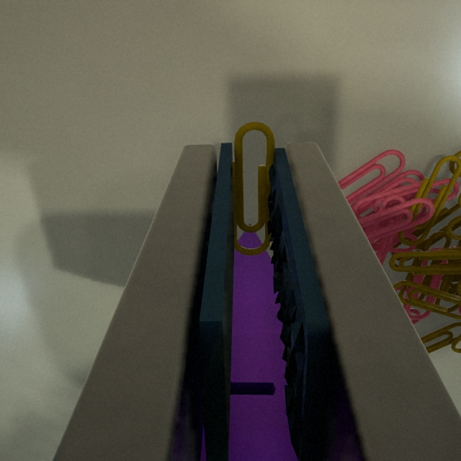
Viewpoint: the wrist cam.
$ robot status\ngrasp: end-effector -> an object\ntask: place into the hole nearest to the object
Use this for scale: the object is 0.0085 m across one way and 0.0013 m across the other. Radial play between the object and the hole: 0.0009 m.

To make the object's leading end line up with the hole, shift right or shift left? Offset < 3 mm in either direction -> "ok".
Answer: ok
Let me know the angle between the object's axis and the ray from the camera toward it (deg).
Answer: 50
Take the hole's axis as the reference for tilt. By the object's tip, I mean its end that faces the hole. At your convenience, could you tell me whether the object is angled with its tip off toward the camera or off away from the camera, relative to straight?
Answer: Away
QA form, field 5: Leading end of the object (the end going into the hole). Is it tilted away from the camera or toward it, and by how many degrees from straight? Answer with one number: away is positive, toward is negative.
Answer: 3°
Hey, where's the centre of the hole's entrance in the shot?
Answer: [250, 388]
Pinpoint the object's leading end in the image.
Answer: [251, 255]
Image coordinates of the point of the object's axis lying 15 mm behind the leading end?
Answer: [250, 193]
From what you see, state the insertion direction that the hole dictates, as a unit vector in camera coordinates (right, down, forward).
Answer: [0.02, 0.83, 0.56]
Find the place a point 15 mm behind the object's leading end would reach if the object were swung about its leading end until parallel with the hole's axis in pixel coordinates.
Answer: [251, 191]
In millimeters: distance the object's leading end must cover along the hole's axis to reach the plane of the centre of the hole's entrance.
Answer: 21.0 mm
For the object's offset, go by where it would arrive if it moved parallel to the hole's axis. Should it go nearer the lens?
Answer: Yes
